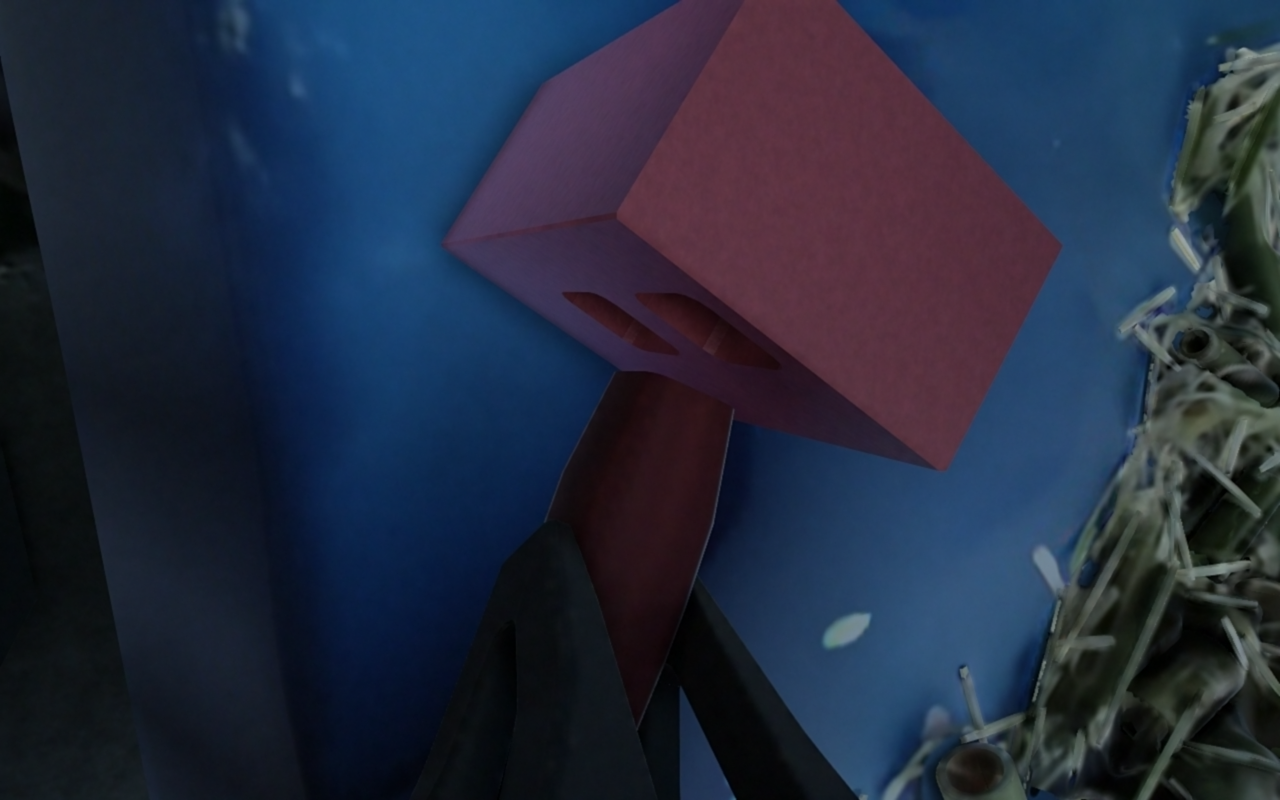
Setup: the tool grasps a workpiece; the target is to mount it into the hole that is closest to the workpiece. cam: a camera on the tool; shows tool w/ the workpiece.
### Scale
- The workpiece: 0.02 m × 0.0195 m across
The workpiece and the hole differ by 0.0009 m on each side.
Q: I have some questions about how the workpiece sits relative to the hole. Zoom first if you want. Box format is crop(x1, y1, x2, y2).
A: crop(480, 190, 930, 640)
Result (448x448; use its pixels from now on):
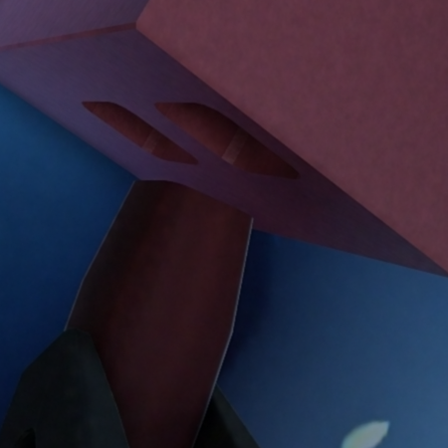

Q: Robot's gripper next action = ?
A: Swing the workpiece's rear end 10.6° left, pivoting on its leading end. Move the workpiece 2 mm farther from the camera. Then guide it straight in.

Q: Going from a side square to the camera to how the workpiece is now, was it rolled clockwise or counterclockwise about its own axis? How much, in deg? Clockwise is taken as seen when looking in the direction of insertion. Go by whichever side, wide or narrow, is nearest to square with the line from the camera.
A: 29.0° clockwise
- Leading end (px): (192, 199)
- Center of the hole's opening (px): (225, 140)
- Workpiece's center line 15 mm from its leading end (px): (160, 291)
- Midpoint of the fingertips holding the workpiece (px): (118, 369)
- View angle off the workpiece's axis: 80.4°
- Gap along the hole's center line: 11 mm
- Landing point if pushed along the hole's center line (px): (228, 137)
